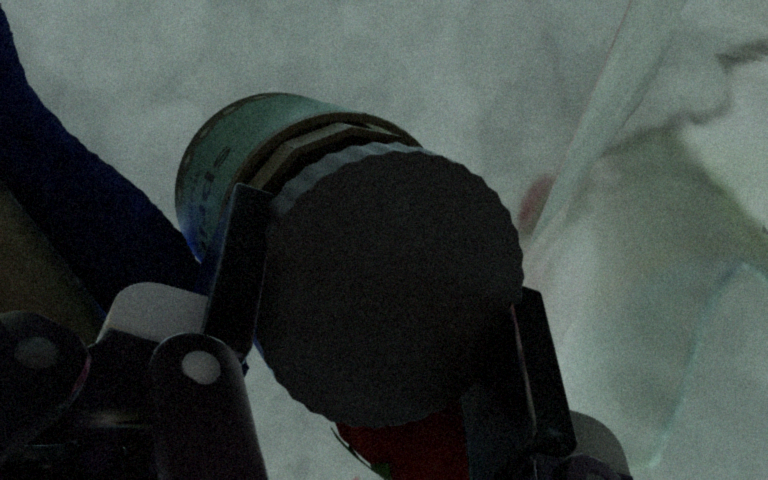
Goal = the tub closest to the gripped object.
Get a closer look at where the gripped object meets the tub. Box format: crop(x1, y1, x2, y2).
crop(90, 0, 560, 470)
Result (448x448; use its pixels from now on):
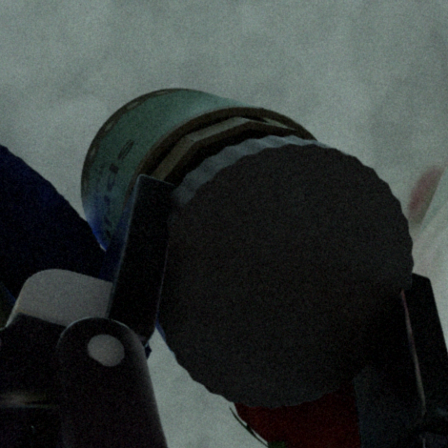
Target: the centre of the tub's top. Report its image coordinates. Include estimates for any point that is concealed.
(253, 232)
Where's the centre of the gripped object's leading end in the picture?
(273, 264)
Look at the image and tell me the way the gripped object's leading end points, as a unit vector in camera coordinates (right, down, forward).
[-0.35, -0.25, 0.90]
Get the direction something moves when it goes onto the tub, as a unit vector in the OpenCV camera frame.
[-0.41, -0.23, 0.88]
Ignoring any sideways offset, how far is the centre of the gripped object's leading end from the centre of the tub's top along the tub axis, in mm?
7 mm
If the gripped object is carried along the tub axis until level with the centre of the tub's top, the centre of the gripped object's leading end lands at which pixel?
(258, 255)
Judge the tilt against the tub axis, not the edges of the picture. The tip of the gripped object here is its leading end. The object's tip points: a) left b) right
b
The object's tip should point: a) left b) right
a
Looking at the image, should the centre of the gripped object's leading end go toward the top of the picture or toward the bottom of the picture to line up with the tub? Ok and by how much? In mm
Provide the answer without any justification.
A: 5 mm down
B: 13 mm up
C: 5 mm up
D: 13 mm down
C
